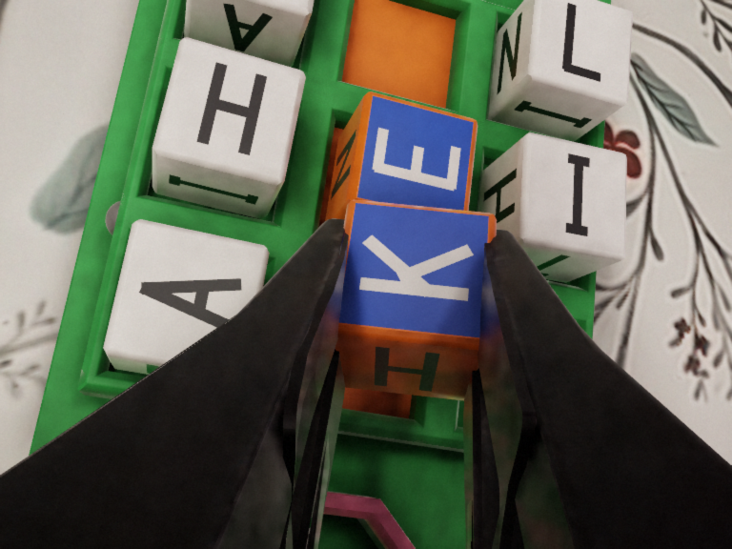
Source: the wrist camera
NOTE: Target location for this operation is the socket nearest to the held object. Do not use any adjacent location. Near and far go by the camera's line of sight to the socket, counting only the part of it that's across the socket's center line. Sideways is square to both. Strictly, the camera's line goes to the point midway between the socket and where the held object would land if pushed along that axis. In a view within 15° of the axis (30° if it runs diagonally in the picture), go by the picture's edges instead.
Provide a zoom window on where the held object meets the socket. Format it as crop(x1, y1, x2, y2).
crop(230, 170, 550, 490)
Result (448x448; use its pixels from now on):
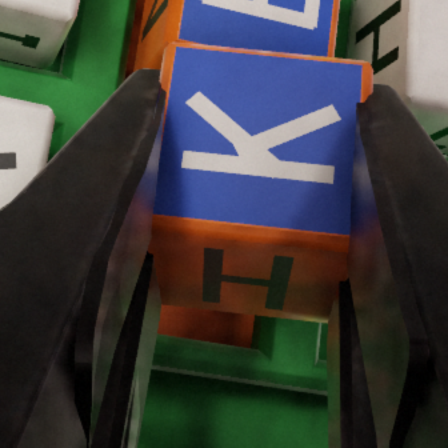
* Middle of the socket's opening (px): [190, 246]
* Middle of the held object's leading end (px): [249, 228]
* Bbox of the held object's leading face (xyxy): [143, 137, 347, 327]
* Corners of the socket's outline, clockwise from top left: [110, 134], [291, 171], [269, 358], [80, 328]
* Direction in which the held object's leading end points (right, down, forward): [0.00, 0.48, 0.88]
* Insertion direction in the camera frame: [-0.26, 0.21, 0.94]
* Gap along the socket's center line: 16.6 mm
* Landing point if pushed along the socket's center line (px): [206, 247]
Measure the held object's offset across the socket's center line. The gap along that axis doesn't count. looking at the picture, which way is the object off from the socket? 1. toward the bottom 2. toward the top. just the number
1
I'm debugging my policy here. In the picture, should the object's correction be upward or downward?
Upward
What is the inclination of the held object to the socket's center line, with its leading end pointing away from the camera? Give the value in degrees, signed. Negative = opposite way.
7
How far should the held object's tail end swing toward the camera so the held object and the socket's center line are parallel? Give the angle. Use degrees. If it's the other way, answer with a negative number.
-7
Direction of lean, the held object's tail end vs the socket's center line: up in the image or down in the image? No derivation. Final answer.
Up
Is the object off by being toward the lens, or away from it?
Away from the lens, 1.8 mm.
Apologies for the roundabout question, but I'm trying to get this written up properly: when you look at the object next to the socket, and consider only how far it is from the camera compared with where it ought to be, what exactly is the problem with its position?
It's too far from the camera
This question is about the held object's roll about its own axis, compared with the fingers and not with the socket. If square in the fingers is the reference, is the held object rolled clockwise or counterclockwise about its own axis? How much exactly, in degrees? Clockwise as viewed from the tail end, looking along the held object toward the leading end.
1 deg clockwise
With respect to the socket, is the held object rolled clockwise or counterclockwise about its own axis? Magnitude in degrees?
1 deg clockwise
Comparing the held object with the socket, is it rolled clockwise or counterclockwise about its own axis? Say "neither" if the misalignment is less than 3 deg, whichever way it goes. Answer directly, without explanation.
neither
